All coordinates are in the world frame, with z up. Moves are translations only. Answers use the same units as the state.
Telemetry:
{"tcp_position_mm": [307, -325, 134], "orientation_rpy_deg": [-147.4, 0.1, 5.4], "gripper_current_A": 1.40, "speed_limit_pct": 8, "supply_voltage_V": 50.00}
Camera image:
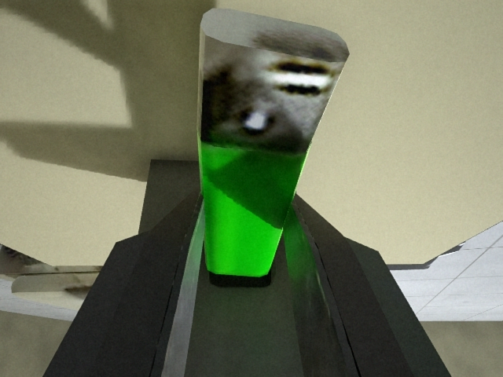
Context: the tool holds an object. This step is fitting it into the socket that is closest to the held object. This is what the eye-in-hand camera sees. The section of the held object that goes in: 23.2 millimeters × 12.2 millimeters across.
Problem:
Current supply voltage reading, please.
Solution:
50.00 V
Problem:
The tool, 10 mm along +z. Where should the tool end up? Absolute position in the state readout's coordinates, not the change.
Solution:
[307, -325, 144]
